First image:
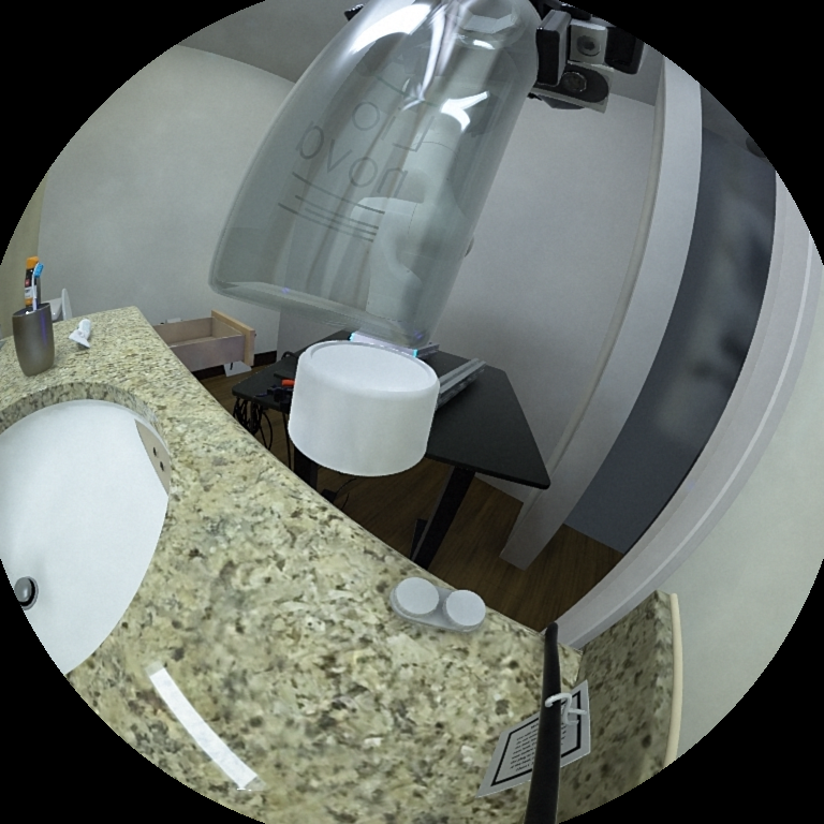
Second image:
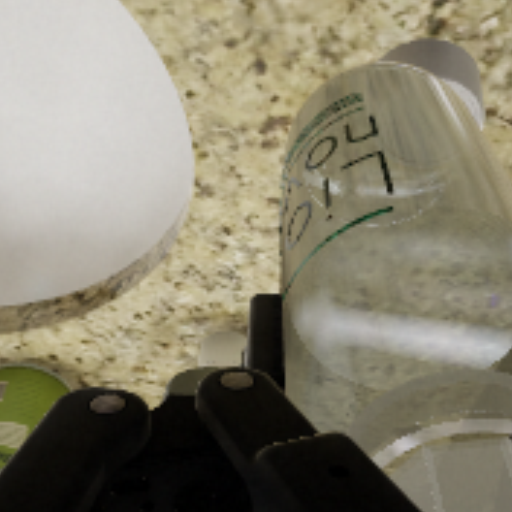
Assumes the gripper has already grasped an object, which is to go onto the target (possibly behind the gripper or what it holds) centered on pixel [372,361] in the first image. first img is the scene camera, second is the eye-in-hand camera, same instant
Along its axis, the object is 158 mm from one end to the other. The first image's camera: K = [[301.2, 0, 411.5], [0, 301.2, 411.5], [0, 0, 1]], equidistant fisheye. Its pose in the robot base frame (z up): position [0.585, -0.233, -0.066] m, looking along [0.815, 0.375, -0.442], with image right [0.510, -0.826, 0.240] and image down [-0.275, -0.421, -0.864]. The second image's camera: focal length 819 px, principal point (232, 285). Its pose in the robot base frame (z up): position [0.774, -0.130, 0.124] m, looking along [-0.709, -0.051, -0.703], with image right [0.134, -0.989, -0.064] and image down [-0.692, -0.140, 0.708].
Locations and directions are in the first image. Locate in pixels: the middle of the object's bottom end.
(316, 316)
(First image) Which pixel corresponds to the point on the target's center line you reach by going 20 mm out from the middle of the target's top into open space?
(390, 277)
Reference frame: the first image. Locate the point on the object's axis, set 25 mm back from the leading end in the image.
(351, 220)
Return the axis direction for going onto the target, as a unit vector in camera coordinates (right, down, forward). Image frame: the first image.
[-0.24, 0.86, 0.44]
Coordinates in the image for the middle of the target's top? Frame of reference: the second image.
(427, 125)
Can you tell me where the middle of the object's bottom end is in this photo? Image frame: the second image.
(377, 149)
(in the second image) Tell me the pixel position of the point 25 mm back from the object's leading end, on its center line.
(386, 185)
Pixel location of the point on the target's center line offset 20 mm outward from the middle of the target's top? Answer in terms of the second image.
(435, 165)
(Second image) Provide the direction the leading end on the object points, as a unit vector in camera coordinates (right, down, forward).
[0.05, -0.53, 0.85]
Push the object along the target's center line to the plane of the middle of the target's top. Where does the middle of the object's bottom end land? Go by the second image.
(376, 135)
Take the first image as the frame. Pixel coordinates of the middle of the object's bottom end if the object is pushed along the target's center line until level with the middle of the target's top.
(312, 345)
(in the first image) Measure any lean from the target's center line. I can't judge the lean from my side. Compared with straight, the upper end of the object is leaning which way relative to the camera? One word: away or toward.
away
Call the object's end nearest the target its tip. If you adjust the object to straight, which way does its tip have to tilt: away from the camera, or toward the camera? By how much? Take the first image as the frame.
Away from the camera, 10.6 degrees
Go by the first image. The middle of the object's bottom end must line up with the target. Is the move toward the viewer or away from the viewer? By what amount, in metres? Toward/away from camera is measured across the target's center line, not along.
0.0048 m toward
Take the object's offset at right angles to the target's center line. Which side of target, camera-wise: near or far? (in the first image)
Far.
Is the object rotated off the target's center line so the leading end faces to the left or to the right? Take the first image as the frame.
left
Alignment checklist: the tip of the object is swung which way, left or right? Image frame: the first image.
left
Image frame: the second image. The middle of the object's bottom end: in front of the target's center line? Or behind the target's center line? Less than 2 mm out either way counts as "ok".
ok
